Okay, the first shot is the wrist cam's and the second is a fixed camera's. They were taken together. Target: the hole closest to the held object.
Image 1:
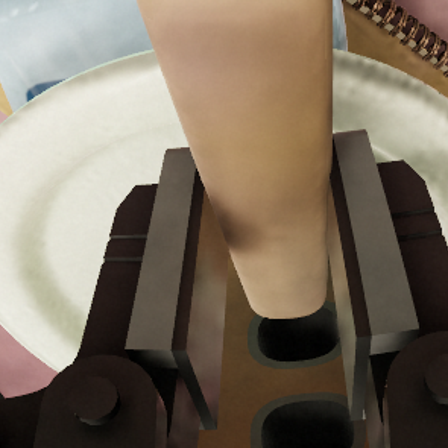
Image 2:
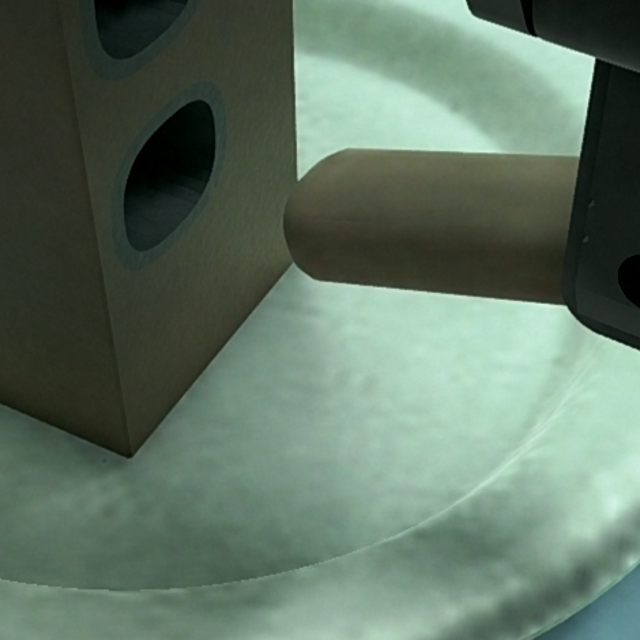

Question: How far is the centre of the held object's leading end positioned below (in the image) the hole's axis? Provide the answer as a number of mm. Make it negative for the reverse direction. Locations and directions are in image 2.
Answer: -1.9
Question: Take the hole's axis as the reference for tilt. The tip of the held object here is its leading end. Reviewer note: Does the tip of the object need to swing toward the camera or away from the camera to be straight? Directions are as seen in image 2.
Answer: The tip needs to swing 15.9° toward the camera.
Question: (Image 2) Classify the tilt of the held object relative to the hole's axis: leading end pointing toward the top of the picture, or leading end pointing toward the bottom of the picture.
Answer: down
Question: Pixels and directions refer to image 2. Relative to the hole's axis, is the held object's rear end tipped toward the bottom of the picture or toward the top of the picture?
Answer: up
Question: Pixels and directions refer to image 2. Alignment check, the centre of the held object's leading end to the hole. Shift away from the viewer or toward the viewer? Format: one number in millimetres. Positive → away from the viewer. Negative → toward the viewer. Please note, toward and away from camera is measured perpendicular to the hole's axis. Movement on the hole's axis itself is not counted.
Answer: 1.3
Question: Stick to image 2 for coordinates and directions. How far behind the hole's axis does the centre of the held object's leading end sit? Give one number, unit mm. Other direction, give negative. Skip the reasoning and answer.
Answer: -1.3
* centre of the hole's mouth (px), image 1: (298, 333)
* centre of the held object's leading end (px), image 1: (287, 292)
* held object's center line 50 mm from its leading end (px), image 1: (272, 202)
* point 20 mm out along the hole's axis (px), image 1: (289, 289)
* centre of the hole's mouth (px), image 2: (171, 175)
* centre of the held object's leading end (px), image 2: (323, 213)
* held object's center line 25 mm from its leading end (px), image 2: (501, 225)
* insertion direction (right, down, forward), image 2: [-0.89, -0.35, 0.31]
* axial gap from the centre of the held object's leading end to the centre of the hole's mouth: 22.1 mm
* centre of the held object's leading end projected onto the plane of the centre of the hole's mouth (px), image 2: (171, 160)
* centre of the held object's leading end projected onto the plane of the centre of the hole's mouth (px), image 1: (297, 340)
